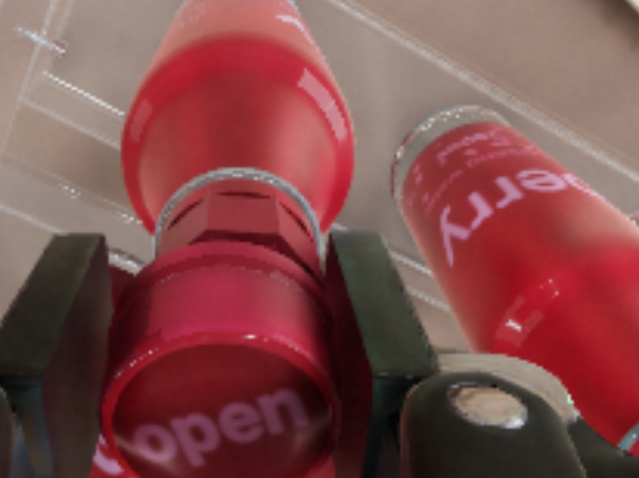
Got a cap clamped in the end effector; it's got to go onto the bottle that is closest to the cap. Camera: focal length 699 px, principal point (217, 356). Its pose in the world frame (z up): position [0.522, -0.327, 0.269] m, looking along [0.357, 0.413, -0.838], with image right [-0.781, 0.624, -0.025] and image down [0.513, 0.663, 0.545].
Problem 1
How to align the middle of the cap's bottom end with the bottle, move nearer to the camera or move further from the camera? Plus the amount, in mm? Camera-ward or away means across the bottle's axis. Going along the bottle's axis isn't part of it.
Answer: nearer, 2.7 mm
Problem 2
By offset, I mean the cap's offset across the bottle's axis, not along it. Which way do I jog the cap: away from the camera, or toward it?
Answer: toward
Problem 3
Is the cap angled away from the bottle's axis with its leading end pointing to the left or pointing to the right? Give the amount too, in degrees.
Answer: left, 1°
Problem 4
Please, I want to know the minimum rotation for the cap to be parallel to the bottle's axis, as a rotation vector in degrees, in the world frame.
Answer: [4, -2, 0]
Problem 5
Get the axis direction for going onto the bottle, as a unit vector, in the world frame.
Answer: [0.00, 0.00, -1.00]
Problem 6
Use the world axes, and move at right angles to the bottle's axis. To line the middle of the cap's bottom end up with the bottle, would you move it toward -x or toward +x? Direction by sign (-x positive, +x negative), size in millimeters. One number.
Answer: 3.1
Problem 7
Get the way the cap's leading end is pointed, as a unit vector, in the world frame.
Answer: [-0.03, -0.06, -1.00]
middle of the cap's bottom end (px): (222, 340)
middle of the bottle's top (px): (236, 310)
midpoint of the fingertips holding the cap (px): (223, 309)
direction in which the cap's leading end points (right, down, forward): [0.01, -0.60, 0.80]
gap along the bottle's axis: 3.3 mm
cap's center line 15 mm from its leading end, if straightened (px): (219, 409)
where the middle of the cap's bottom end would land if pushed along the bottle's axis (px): (222, 327)
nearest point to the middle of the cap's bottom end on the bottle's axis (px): (236, 322)
